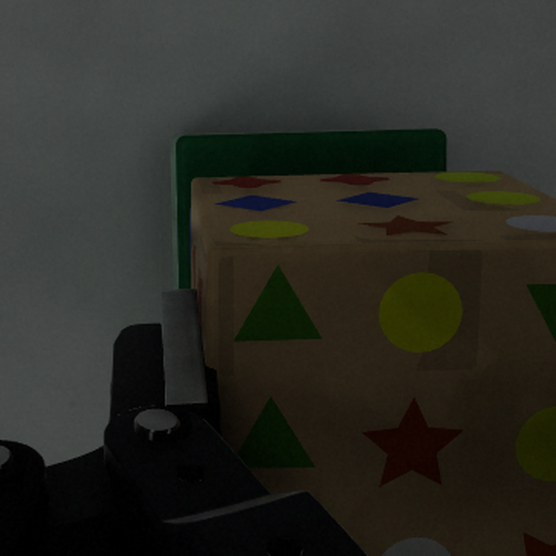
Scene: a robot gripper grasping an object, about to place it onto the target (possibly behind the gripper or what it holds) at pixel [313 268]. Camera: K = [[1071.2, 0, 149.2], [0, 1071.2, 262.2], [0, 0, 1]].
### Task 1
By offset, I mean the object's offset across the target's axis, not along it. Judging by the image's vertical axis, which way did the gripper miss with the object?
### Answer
Down
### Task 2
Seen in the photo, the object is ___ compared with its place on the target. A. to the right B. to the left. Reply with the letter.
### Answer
A
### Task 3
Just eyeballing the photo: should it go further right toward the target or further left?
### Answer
It should go further left.
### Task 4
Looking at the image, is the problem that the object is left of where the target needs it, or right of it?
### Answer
It's right of it.
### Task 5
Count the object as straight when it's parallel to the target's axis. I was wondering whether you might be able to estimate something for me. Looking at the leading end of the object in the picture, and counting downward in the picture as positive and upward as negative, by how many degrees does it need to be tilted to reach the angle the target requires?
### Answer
+7°
